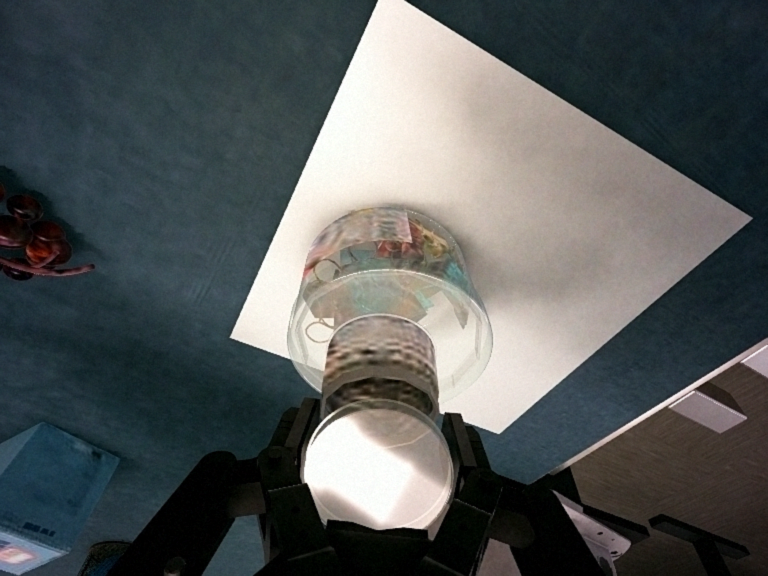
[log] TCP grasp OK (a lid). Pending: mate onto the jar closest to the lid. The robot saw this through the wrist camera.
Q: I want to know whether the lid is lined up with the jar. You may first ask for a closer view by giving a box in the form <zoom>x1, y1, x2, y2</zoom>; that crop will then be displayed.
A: <zoom>260, 330, 480, 550</zoom>
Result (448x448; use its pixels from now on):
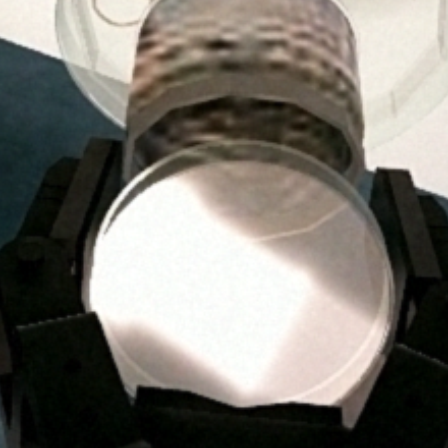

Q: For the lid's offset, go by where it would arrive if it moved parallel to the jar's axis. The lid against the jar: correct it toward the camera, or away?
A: toward the camera

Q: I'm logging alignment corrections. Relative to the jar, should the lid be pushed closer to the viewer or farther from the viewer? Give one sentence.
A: It should be pushed closer to the viewer.
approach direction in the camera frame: [0.02, -0.62, 0.79]
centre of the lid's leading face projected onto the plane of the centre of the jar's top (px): x=243, y=179

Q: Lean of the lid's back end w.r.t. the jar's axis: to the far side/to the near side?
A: near side

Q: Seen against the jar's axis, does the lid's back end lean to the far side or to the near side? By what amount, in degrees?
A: 27 deg to the near side
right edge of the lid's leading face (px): x=389, y=283
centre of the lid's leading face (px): x=240, y=278
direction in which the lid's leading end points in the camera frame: [0.00, -0.19, 0.98]
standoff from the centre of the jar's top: 23.1 mm
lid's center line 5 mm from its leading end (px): x=239, y=293
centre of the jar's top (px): x=243, y=172
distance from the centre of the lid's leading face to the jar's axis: 2.7 mm
